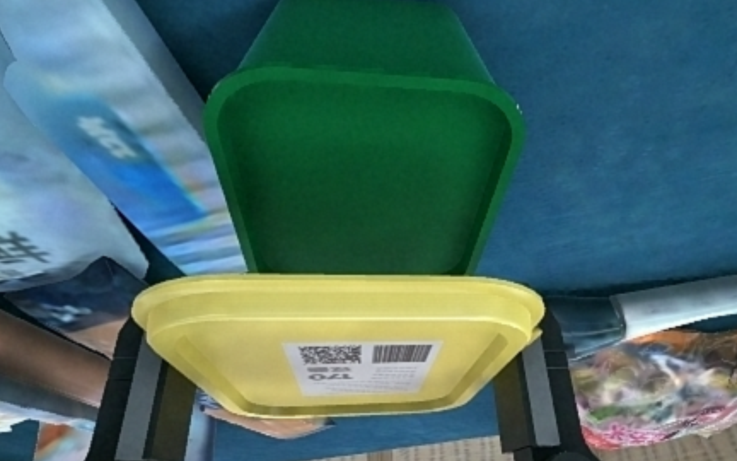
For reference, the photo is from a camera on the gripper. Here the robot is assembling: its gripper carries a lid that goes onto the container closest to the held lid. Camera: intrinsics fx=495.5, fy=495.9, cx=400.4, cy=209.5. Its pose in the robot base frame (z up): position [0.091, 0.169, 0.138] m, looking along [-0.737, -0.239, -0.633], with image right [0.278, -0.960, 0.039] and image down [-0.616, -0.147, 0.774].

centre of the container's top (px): [366, 216]
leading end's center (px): [350, 357]
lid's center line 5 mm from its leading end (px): [350, 378]
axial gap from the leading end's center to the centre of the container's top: 36.1 mm
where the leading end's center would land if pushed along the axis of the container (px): [353, 237]
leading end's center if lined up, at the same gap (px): [365, 339]
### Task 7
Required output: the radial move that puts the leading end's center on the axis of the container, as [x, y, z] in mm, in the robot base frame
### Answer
[10.2, -1.4, 0.0]
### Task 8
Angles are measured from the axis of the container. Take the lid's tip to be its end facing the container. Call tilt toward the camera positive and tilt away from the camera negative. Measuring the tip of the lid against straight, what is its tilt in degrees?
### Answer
+8°
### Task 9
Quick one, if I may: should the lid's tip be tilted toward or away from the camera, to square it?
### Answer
Away
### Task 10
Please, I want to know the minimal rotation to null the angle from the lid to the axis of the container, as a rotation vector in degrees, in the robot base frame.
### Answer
[-2, 7, 0]
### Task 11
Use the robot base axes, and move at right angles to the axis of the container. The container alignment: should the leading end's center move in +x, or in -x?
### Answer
+x
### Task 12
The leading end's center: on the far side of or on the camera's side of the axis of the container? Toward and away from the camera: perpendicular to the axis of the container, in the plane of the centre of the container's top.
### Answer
far side
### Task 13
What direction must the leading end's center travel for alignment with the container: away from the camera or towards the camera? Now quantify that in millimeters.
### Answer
towards, 9.7 mm
